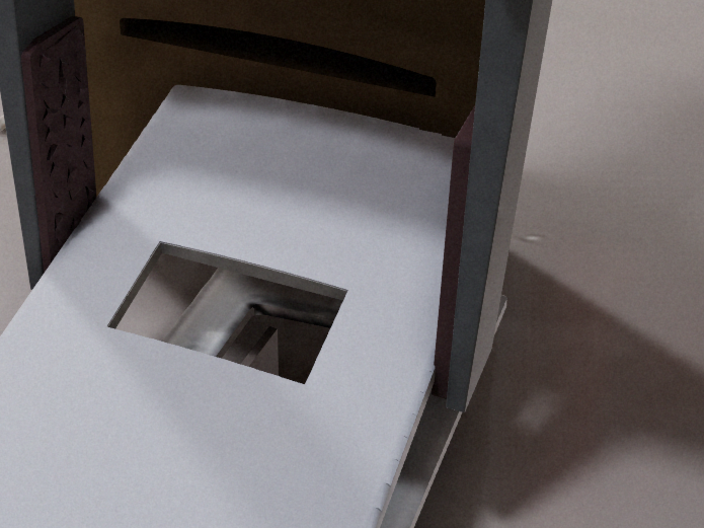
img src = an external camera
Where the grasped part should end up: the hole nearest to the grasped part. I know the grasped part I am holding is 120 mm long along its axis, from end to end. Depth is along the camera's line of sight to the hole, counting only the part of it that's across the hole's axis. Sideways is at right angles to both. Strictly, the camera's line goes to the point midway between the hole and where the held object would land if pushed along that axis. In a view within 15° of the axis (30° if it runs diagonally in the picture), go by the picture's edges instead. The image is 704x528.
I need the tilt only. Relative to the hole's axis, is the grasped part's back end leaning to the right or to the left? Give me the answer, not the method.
right

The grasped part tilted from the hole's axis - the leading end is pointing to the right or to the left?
left

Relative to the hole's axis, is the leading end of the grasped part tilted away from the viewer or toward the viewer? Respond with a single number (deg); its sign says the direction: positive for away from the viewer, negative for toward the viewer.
-9

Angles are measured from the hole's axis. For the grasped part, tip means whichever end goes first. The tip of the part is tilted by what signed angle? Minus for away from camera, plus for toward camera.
+9°
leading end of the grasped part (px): (335, 118)
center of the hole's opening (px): (269, 50)
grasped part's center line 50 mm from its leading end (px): (249, 279)
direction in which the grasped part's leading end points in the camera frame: [0.40, -0.64, 0.65]
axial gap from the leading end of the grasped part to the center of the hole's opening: 16.2 mm
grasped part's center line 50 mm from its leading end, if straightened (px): (245, 244)
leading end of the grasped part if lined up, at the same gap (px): (242, 81)
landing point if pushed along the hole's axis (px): (360, 84)
